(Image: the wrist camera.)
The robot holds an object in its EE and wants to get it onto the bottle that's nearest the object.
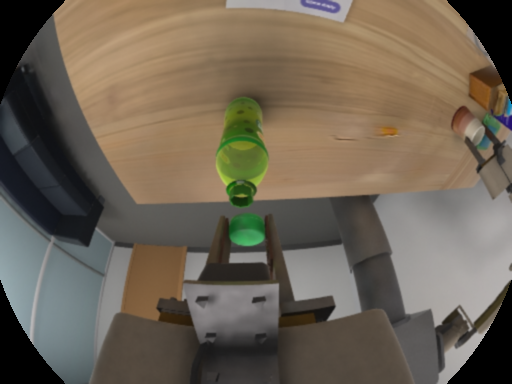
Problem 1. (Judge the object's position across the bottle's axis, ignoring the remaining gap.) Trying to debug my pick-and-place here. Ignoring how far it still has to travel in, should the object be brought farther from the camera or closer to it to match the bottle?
Farther
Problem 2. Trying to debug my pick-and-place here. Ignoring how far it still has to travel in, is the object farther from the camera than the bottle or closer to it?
Closer
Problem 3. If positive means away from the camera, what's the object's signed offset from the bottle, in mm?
-11 mm
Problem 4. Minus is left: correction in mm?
-5 mm
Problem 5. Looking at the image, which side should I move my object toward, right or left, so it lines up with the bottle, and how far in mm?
Left, 5 mm
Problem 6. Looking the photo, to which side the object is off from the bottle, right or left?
Right
